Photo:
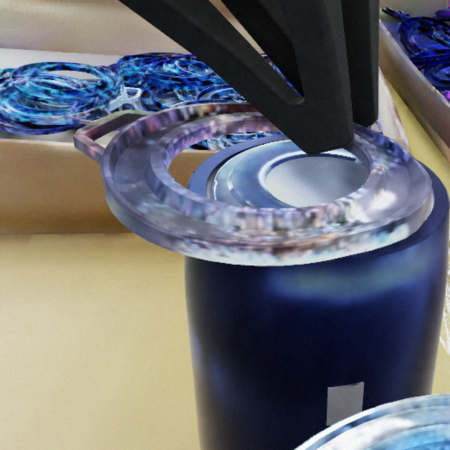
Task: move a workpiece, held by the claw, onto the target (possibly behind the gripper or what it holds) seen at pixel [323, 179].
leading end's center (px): (265, 180)
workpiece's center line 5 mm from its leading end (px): (265, 162)
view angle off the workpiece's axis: 60 degrees
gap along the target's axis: 9.8 mm
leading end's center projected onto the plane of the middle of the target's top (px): (266, 213)
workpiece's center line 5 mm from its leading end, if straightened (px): (264, 162)
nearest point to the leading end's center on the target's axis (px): (323, 148)
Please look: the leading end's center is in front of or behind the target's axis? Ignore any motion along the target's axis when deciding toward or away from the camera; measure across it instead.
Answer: in front
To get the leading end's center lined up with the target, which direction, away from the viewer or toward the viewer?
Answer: away
